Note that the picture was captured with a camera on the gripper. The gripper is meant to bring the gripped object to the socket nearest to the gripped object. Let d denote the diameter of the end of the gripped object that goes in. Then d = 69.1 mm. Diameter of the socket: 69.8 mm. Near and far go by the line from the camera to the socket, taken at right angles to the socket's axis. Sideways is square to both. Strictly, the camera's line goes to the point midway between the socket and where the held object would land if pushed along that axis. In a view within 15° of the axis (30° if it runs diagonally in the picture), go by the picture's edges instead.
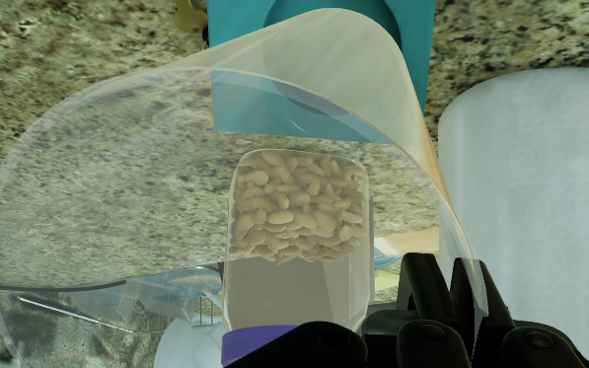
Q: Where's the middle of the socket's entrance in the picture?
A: [330, 48]
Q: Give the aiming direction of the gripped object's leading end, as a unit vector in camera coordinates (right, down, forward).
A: [0.17, -0.44, 0.88]
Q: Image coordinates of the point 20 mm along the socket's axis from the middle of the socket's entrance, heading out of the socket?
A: [323, 60]
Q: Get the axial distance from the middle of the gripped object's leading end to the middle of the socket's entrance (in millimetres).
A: 27.4
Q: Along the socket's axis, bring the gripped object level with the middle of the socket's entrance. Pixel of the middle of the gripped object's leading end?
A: [342, 62]
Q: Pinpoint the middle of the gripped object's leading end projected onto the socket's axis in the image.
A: [321, 65]
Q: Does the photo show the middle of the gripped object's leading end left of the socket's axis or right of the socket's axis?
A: Right
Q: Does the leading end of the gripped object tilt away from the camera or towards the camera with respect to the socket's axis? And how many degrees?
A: 1° away
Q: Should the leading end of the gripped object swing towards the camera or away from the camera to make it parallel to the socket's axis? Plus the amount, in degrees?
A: 1° towards
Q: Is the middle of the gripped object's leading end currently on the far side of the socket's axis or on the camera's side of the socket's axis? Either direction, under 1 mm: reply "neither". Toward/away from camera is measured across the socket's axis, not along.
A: Far side
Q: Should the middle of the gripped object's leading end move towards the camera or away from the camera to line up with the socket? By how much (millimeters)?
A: 3.5 mm towards
